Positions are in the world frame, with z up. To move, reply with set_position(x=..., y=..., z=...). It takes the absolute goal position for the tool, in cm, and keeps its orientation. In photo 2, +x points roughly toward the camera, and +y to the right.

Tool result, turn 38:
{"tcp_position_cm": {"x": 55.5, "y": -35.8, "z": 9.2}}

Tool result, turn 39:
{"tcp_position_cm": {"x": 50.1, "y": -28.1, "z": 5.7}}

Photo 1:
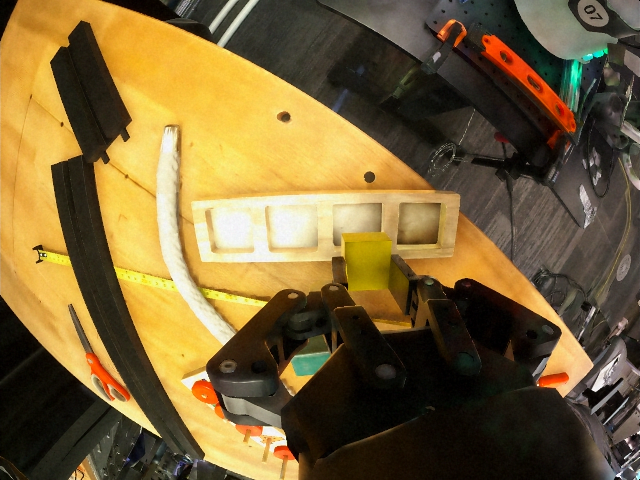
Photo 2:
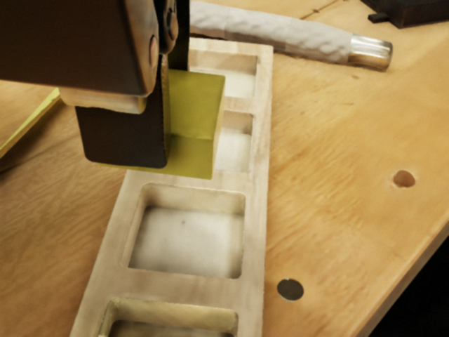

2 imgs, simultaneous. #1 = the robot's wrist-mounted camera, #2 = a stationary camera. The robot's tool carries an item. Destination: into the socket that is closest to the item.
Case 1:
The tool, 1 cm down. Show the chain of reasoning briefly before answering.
Now at {"x": 50.1, "y": -28.1, "z": 5.7}
Move by {"x": 0.0, "y": 0.0, "z": -1.0}
x: 50.1 + 0.0 = 50.1
y: -28.1 + 0.0 = -28.1
z: 5.7 - 1.0 = 4.7
=> set_position(x=50.1, y=-28.1, z=4.7)

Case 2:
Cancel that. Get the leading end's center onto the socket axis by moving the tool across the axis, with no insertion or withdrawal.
set_position(x=50.2, y=-27.3, z=5.7)

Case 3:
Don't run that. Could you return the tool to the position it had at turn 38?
set_position(x=55.5, y=-35.8, z=9.2)
